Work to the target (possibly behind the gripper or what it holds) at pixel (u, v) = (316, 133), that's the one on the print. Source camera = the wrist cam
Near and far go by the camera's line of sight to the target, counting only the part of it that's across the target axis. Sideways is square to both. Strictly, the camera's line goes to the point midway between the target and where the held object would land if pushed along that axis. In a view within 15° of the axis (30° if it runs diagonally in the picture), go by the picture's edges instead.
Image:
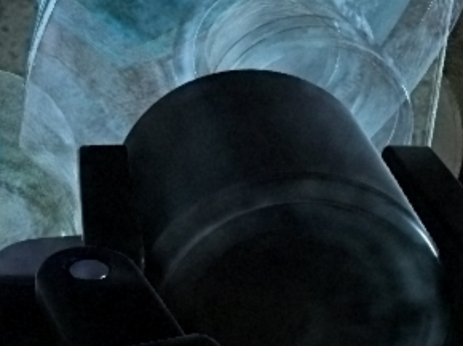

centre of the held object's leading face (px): [243, 190]
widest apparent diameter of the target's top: 199 px
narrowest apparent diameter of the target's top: 176 px
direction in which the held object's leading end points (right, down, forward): [-0.04, -0.38, 0.92]
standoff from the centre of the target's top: 18.8 mm
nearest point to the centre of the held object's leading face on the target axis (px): [342, 175]
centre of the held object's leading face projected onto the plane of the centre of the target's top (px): [227, 147]
